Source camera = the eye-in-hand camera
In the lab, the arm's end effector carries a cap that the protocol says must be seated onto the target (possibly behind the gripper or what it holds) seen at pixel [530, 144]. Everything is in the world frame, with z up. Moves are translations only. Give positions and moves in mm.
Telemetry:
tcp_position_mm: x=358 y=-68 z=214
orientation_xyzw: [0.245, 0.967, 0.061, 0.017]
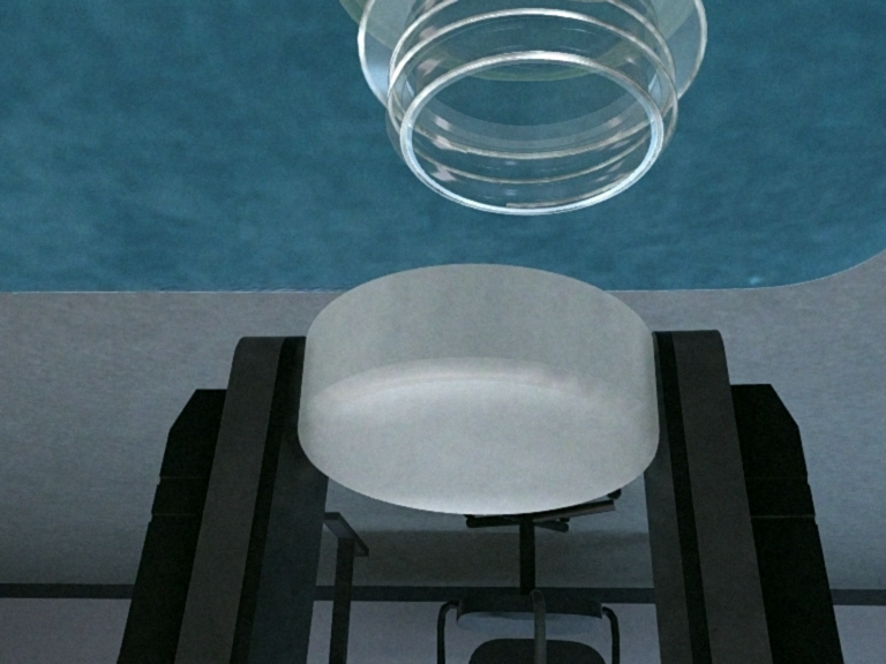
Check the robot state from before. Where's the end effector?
x=358 y=-68 z=214

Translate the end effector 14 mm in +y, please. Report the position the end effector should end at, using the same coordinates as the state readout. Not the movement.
x=358 y=-54 z=214

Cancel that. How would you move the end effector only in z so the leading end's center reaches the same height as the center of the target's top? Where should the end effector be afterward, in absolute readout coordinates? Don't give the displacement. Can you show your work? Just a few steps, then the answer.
Now at x=358 y=-68 z=214
Move by x=0 y=0 z=-28
x: 358 + 0 = 358
y: -68 + 0 = -68
z: 214 - 28 = 186
Final answer: x=358 y=-68 z=186
